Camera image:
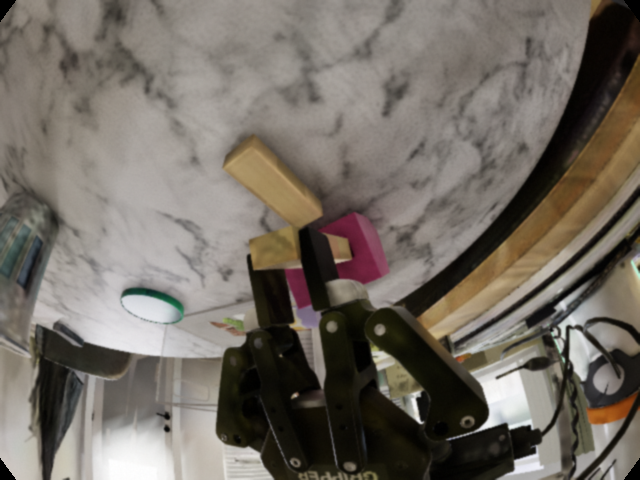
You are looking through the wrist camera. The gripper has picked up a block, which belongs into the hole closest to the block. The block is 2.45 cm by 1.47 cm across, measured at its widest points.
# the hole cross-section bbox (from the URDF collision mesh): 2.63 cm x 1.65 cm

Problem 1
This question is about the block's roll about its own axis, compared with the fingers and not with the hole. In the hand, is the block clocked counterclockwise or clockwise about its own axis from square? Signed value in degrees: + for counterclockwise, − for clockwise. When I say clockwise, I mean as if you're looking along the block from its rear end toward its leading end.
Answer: -6.9
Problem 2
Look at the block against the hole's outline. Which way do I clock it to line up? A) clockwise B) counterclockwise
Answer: B
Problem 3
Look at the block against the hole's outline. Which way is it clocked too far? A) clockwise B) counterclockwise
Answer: A
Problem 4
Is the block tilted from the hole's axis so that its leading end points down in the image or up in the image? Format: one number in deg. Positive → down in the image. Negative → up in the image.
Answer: 3.0
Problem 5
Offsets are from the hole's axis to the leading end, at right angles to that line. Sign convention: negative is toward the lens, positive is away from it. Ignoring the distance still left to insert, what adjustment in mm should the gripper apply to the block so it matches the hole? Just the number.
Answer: 1.6
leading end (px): x=333, y=253
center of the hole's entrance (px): x=334, y=252
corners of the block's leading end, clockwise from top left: x=315, y=247, x=347, y=238, x=352, y=259, x=320, y=267
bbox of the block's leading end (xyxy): [315, 238, 352, 267]
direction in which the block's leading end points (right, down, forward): [0.42, 0.07, 0.91]
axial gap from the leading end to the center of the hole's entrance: 4.7 mm
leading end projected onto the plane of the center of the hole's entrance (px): x=336, y=252
